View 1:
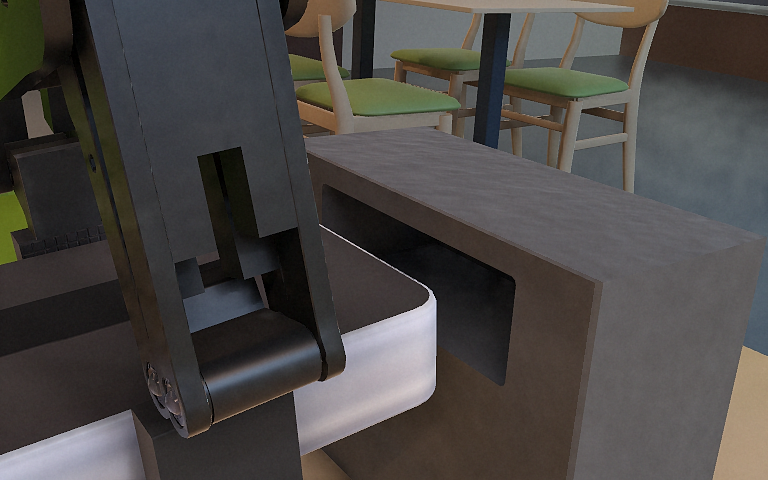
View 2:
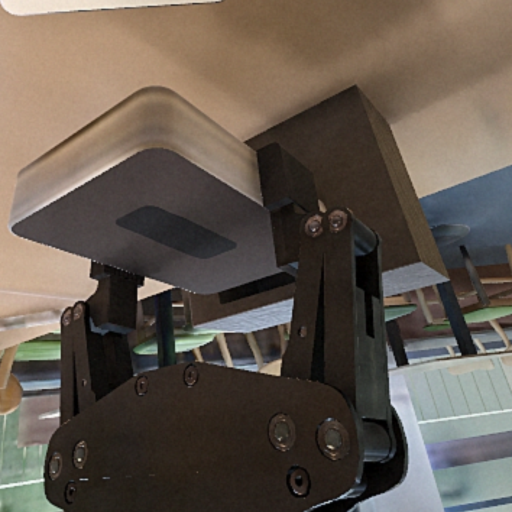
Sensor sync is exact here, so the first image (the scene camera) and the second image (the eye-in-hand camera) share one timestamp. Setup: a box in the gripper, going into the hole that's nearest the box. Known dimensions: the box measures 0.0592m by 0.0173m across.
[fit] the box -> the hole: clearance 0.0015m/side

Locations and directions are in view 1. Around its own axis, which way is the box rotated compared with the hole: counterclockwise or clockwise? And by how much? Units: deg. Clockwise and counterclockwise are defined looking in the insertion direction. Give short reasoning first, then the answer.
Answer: Across its leading end, its midline runs from [351, 240] to [355, 323]
Matched to the hole, that would run from [351, 240] to [355, 323]
So it's rolled about 0°
=> 0 deg
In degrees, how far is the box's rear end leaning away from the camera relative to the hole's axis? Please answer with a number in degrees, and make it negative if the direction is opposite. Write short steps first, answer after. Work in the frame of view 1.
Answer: Leading end at [353, 282]
50 mm back along its center line: [81, 368]
If it were straight, that would be at [78, 343]
The difference has a component of 2.3 px farther from the camera
At about 1.29 px/mm, that's 2.3 / 1.29 = 1.8 mm
Its rear end leans asin(1.8 / 50) = 2° that way, so its leading end points closer to the camera
=> 2
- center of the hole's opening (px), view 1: [401, 271]
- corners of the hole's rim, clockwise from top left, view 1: [322, 182], [516, 278], [504, 389], [320, 266]
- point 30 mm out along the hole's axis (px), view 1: [261, 302]
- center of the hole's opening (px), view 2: [279, 260]
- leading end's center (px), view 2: [264, 255]
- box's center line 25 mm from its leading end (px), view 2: [224, 235]
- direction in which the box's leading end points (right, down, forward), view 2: [0.62, 0.38, 0.68]
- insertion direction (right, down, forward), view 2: [0.61, 0.31, 0.72]
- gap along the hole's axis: 11.0 mm
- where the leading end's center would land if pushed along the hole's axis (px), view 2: [279, 260]
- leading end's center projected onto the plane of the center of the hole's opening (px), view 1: [401, 272]
